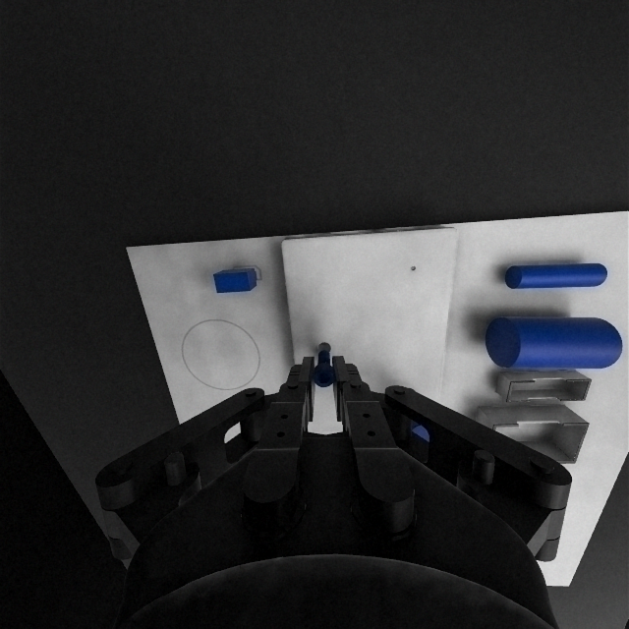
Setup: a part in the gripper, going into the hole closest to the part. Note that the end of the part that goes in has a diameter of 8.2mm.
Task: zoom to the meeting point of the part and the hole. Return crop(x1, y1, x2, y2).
crop(260, 310, 360, 410)
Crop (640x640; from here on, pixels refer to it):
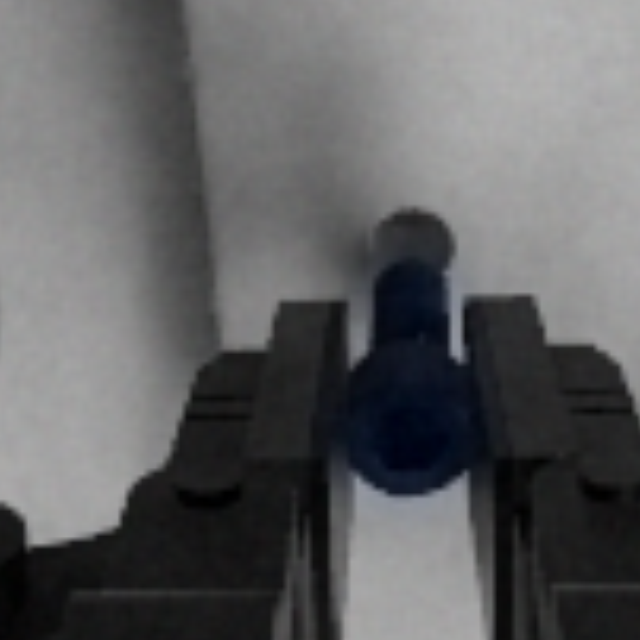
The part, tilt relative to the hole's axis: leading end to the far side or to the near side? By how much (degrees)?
Near side, 2°
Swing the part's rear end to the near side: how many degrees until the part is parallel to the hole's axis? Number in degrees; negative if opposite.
+2
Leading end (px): [410, 290]
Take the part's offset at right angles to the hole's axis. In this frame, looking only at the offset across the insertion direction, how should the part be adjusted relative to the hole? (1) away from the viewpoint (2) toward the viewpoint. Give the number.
2
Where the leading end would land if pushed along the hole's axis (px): [411, 282]
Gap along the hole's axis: 2.0 mm
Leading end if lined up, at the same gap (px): [411, 255]
